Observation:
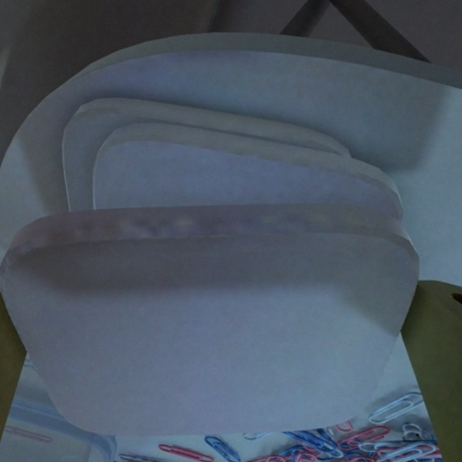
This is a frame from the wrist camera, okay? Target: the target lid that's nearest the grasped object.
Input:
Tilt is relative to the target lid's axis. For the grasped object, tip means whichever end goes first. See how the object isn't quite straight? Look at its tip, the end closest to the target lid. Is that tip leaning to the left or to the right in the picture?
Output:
Left

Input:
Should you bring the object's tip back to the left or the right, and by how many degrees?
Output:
The right, 10°

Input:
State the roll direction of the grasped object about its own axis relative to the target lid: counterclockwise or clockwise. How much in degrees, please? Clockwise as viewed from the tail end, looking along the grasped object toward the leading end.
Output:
7° counterclockwise

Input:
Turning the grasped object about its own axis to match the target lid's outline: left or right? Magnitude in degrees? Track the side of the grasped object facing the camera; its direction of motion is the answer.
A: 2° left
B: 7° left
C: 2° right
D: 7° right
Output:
D

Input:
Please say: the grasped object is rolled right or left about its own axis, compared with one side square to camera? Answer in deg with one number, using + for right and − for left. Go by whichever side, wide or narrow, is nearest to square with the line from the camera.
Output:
0

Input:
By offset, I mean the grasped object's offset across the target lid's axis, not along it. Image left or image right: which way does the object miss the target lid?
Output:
Image left

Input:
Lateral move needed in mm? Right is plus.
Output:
2 mm

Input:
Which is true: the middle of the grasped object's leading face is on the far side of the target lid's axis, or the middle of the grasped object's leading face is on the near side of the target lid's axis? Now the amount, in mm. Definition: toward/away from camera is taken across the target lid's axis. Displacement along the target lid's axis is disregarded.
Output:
7 mm to the near side

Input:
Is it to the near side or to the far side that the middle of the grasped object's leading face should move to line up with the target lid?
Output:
Far side
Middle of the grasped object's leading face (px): (212, 332)
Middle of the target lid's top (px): (230, 263)
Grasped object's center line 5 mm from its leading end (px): (213, 353)
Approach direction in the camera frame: [0.15, -0.57, 0.80]
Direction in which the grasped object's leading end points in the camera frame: [-0.02, -0.58, 0.81]

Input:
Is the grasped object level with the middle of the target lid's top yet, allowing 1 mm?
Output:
No
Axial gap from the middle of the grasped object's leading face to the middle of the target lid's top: 25 mm
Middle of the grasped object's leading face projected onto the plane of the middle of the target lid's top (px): (227, 247)
